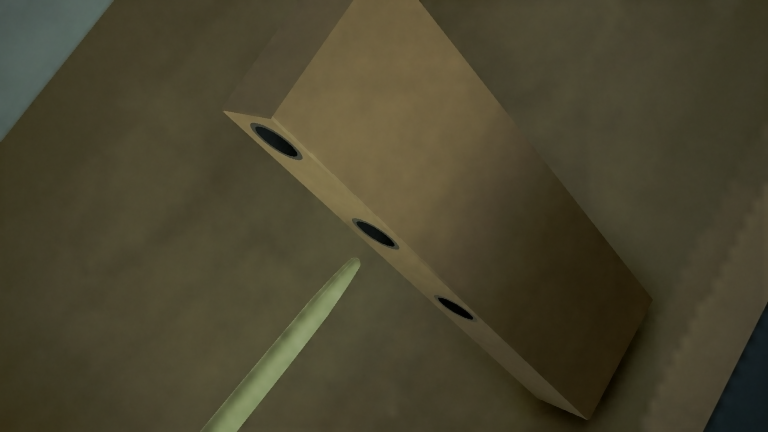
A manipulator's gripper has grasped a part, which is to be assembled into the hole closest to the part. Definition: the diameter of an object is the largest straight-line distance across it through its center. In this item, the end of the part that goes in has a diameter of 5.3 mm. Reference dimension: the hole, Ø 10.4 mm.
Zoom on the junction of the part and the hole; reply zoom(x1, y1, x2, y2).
zoom(240, 180, 440, 380)
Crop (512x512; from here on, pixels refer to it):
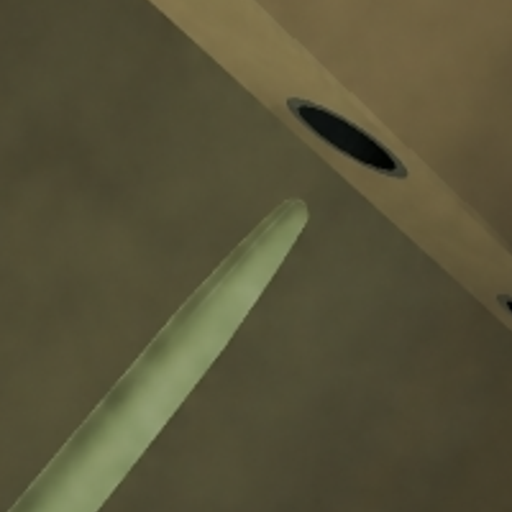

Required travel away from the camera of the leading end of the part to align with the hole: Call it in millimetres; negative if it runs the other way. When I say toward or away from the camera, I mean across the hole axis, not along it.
3

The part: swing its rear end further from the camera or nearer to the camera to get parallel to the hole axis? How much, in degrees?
17° further

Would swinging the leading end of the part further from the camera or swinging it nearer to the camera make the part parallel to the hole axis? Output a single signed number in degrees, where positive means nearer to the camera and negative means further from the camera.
17

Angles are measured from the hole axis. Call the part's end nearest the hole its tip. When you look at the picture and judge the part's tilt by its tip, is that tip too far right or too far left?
The tip is too far right.

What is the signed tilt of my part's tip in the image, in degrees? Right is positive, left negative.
6°

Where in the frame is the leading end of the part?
(300,204)

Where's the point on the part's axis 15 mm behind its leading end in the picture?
(203,323)

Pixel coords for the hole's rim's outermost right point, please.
(395,169)

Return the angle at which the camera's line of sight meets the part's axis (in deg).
62

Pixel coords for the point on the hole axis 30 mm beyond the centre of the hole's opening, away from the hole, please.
(170,416)

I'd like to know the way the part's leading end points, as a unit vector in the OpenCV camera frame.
[0.55, -0.66, 0.51]

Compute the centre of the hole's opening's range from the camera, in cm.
21.0 cm

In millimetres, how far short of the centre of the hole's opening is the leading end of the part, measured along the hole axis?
8 mm

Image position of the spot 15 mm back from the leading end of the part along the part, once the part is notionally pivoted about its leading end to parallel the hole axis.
(211,345)

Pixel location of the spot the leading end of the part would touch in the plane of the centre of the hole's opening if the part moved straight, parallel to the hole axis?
(347,131)

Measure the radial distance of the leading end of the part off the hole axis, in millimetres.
3

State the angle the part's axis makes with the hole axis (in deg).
18
